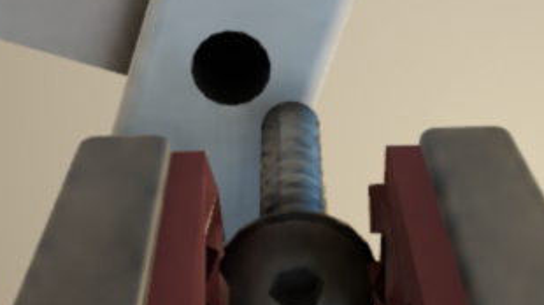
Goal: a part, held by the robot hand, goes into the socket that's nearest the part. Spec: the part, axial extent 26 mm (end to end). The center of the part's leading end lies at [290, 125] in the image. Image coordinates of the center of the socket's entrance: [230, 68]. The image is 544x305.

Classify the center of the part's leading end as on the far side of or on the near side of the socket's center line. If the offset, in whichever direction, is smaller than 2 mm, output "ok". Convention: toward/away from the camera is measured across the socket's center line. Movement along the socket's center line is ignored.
far side
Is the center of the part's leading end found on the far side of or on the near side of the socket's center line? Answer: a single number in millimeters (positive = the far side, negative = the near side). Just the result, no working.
4
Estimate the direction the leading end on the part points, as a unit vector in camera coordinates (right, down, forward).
[-0.01, -0.45, 0.89]
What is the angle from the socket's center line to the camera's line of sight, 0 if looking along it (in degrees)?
21°
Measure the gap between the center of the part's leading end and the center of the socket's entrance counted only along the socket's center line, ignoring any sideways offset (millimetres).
2 mm
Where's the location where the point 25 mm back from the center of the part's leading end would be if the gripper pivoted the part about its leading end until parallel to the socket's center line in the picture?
[299, 284]
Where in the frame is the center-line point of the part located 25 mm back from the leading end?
[296, 282]
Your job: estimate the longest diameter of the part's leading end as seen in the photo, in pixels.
59 px
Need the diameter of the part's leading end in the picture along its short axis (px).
54 px
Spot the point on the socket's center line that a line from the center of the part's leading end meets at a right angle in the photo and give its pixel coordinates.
[230, 76]
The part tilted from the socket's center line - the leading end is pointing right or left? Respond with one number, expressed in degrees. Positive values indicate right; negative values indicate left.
0
